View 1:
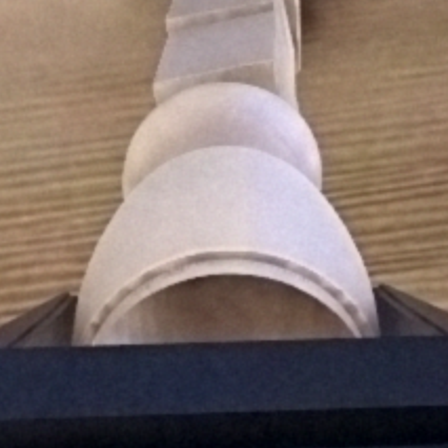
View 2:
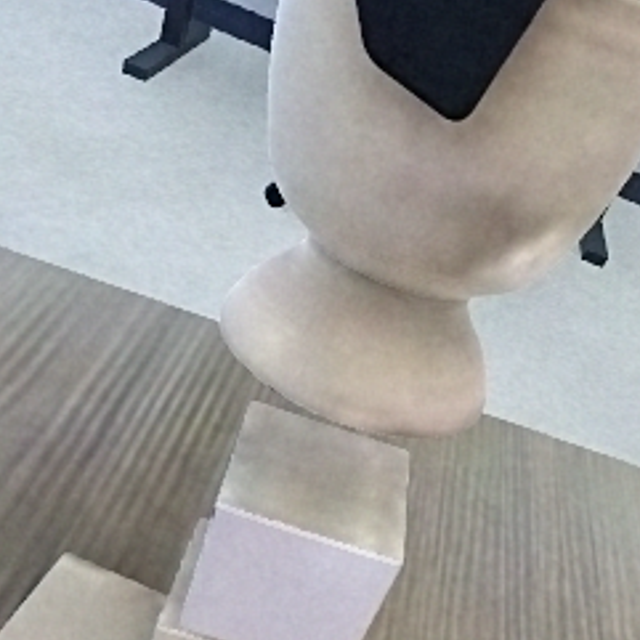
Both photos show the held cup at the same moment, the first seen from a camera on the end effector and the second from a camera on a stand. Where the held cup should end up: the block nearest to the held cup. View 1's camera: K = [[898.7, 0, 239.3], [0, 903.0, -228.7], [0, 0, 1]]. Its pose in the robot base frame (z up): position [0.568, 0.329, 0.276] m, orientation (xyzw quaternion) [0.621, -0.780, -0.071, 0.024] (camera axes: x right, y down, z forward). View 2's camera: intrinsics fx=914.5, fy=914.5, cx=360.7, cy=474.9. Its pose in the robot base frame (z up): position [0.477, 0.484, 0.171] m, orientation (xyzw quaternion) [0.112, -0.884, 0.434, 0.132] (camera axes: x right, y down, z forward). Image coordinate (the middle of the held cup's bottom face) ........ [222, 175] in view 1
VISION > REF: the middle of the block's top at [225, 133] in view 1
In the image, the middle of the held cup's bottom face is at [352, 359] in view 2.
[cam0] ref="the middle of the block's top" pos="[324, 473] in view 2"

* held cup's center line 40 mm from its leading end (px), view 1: [226, 313]
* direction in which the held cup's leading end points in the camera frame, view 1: [-0.03, -0.12, 0.99]
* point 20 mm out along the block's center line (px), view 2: [366, 372]
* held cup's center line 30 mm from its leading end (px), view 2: [428, 164]
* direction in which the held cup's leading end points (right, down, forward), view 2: [-0.34, 0.79, 0.52]
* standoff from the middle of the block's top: 20.7 mm
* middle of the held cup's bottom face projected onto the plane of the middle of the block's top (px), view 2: [311, 463]
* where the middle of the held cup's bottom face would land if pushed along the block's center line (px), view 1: [228, 122]
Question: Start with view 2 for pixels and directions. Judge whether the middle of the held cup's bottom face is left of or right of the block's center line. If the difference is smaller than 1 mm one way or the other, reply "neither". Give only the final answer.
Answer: left
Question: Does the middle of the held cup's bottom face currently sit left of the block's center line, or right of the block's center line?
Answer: left
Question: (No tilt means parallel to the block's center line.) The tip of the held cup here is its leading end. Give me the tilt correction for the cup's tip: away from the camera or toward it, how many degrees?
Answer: Away from the camera, 5°
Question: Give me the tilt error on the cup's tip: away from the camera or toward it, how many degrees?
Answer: Toward the camera, 5°
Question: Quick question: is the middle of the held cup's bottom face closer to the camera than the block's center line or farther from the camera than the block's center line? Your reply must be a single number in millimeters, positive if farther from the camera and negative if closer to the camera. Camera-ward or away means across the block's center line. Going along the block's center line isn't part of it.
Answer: +1.0
